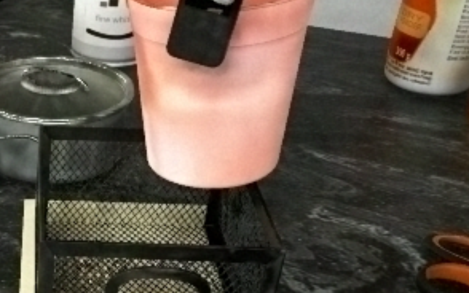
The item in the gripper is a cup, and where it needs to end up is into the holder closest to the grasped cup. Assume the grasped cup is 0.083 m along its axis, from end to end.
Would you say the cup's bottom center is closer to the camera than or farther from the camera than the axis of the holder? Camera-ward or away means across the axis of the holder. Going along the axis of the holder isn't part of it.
farther
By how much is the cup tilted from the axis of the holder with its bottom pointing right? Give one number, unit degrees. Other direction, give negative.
7
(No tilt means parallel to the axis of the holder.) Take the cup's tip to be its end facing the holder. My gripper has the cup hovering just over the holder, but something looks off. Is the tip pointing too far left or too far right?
Too far right.
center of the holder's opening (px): (146, 179)
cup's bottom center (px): (211, 161)
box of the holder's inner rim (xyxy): [42, 126, 281, 248]
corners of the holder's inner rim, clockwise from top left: (42, 126), (230, 130), (281, 248), (44, 239)
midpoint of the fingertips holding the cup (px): (213, 44)
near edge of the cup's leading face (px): (208, 190)
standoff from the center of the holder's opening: 5.9 mm
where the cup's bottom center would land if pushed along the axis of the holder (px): (209, 172)
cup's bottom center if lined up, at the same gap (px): (148, 168)
